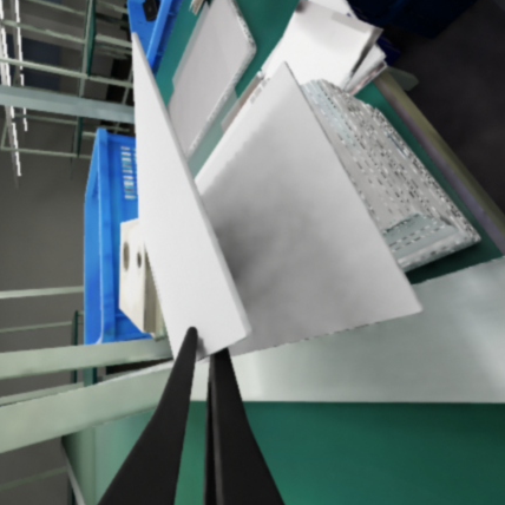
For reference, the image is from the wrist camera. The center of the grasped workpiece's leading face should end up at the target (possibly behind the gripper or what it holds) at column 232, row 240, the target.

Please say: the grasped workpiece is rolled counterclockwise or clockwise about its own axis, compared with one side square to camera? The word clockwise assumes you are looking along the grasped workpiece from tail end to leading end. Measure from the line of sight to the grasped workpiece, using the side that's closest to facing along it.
Counterclockwise

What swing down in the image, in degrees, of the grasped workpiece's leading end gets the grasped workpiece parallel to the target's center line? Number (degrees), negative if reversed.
12.7

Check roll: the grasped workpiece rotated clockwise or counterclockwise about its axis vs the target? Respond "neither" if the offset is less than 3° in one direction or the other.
neither

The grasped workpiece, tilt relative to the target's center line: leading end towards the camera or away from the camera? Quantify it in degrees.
Towards, 10.5°

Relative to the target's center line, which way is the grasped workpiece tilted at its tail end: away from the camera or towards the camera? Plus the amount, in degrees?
Away, 10.5°
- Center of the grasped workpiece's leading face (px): (163, 241)
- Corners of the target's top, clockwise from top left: (283, 58), (423, 313), (197, 365), (172, 217)
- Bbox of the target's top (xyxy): [172, 58, 423, 365]
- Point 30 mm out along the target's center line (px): (183, 240)

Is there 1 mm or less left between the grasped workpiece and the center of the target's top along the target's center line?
No
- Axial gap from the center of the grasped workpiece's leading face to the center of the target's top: 40.5 mm
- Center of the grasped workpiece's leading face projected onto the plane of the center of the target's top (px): (231, 241)
